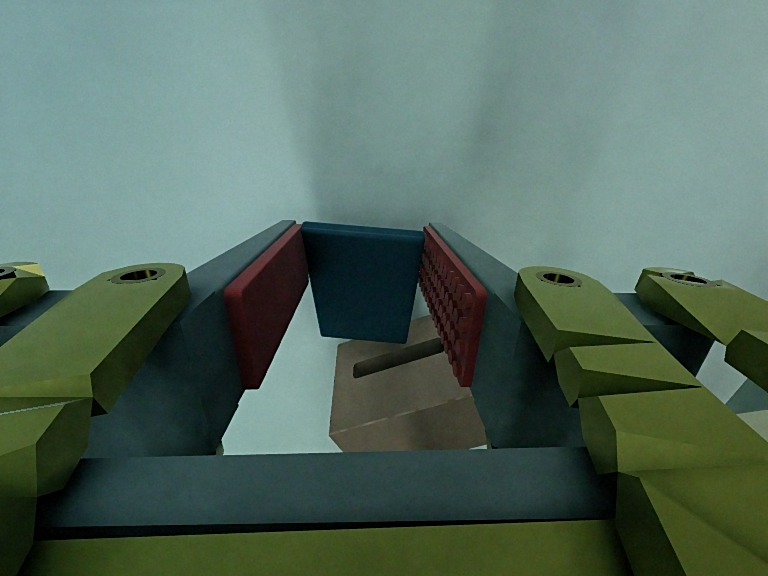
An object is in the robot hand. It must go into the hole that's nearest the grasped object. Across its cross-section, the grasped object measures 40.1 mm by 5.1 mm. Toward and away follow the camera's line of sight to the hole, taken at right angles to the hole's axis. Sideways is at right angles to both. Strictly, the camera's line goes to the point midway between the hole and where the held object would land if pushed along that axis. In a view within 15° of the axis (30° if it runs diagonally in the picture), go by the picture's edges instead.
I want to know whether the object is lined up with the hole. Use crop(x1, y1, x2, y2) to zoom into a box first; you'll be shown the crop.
crop(230, 150, 550, 470)
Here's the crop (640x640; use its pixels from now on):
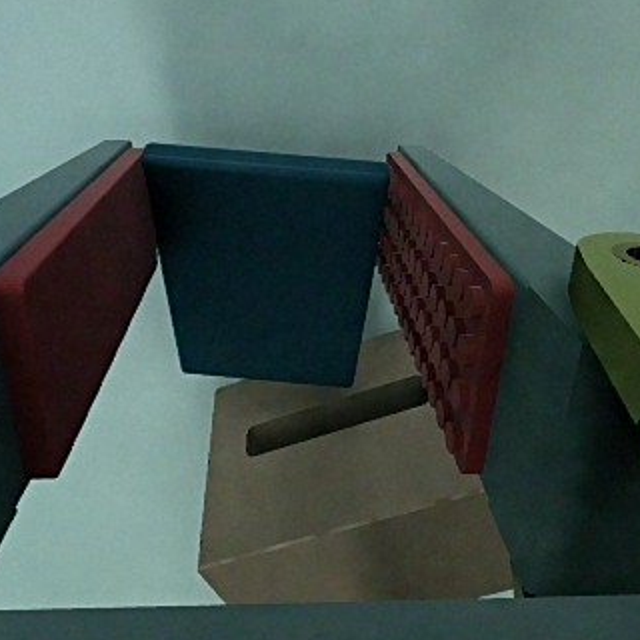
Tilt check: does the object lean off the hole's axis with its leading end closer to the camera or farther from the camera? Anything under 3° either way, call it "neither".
farther
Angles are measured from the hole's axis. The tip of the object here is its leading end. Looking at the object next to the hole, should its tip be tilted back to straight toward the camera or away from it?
Its tip should be tilted back toward the camera.
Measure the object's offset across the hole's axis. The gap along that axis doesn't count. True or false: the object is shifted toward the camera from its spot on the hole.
False
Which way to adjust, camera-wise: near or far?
Near.
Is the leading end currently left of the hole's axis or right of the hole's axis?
left
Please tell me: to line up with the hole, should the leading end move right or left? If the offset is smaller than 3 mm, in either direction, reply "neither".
right
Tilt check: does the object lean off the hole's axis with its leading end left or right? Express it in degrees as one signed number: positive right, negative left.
-16
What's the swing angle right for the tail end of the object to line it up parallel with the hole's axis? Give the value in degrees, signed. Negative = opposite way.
-16
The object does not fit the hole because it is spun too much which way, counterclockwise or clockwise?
clockwise
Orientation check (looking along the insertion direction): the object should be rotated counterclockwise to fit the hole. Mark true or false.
True
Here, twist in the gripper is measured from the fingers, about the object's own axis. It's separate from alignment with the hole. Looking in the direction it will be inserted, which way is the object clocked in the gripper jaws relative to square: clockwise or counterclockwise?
Clockwise
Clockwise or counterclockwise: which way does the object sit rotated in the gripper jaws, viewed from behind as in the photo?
Clockwise
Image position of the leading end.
(267, 374)
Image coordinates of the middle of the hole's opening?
(334, 415)
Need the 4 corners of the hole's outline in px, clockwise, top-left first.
(246, 427), (422, 372), (431, 402), (245, 459)
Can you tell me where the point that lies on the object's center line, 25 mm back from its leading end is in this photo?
(267, 306)
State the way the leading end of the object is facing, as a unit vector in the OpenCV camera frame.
[-0.04, 0.67, 0.74]
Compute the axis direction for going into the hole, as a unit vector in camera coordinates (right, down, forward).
[0.35, 0.77, 0.53]
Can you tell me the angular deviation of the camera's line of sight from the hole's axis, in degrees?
45
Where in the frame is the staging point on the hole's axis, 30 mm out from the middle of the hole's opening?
(286, 321)
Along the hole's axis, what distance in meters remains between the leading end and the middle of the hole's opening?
0.0128 m
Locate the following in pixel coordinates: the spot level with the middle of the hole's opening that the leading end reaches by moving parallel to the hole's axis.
(288, 409)
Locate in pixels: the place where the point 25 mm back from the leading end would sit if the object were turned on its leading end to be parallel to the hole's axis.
(221, 293)
